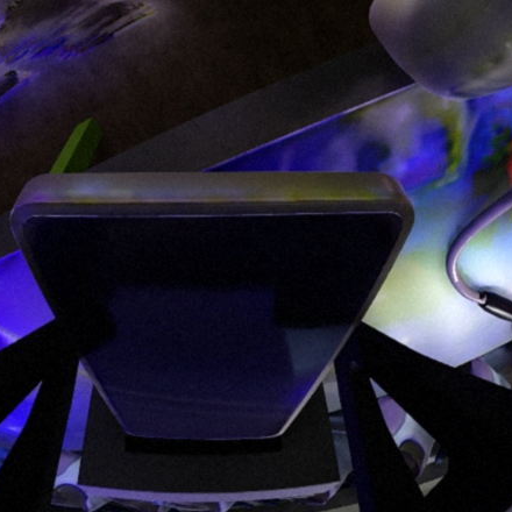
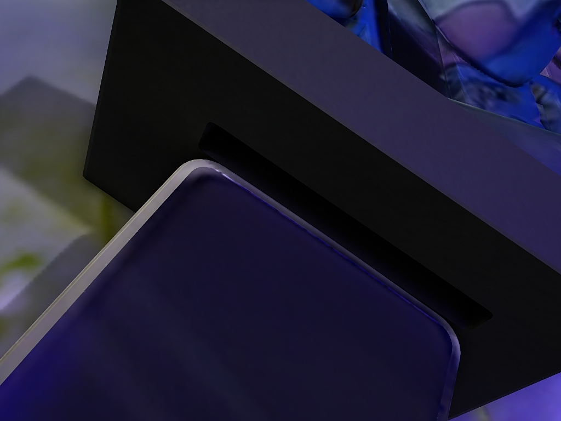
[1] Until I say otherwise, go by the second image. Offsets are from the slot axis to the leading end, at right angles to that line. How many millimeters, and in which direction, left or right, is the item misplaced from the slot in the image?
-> 1.3 mm, left
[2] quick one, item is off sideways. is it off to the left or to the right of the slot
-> to the left
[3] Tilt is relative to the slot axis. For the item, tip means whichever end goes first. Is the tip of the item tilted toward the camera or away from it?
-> away
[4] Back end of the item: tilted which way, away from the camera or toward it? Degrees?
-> Toward the camera, 5°
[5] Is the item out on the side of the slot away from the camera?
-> Yes
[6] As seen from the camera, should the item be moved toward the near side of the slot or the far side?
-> near
